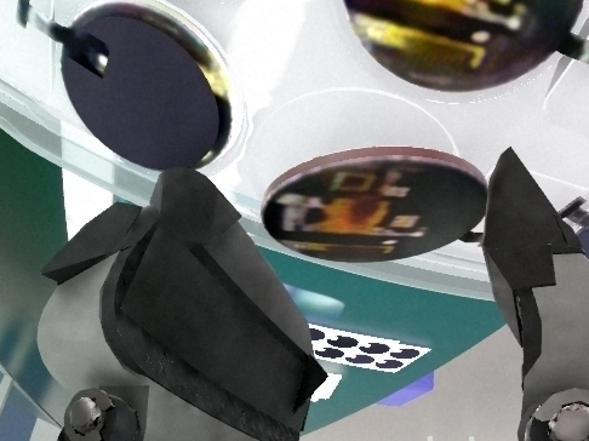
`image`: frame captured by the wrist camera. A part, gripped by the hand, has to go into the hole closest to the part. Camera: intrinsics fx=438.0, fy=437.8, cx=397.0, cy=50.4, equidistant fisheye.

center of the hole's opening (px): [353, 180]
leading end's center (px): [375, 209]
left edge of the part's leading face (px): [262, 212]
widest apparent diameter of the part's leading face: 226 px
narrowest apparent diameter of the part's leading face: 107 px
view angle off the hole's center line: 45°
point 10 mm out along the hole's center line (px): [351, 213]
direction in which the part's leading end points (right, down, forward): [-0.12, -0.66, 0.74]
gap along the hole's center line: 12 mm
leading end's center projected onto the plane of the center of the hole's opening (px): [376, 169]
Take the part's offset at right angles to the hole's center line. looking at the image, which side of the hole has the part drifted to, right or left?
right
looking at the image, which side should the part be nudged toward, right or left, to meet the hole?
left
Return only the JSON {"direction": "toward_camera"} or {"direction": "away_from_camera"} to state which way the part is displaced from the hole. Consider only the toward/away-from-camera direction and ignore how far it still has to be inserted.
{"direction": "toward_camera"}
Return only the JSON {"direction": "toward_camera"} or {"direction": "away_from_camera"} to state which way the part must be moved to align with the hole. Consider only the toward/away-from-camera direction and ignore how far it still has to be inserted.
{"direction": "away_from_camera"}
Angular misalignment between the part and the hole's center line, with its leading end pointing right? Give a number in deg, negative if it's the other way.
-6
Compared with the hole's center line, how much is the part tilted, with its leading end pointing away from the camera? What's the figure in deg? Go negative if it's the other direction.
-14
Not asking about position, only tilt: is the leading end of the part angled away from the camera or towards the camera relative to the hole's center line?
towards
